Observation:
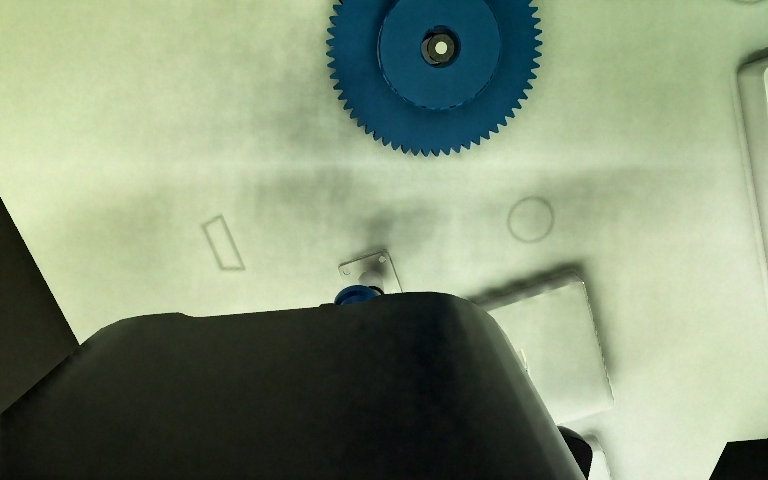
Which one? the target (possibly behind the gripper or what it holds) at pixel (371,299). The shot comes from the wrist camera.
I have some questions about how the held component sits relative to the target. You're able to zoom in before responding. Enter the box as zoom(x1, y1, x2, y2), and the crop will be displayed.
zoom(310, 250, 410, 350)
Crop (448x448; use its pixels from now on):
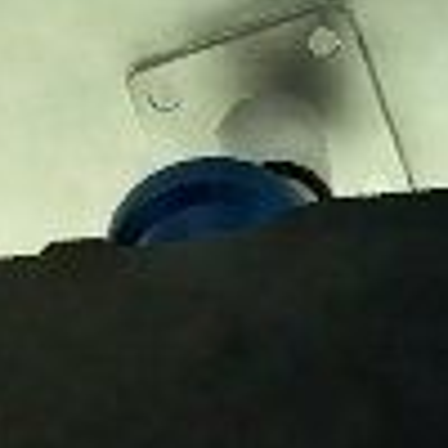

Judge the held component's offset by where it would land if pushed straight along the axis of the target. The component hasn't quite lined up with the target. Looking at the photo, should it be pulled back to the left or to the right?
It should be pulled back to the right.

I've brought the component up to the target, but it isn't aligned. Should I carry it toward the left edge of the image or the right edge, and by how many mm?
The right edge, 4.4 mm
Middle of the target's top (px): [277, 220]
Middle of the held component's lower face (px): [214, 250]
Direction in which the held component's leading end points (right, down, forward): [-0.03, -0.38, 0.92]
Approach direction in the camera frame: [-0.05, -0.27, 0.96]
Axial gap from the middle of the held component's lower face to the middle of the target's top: 4.9 mm
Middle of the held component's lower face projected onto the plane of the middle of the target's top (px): [213, 223]
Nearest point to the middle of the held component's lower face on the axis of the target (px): [279, 247]
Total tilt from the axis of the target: 6.8°
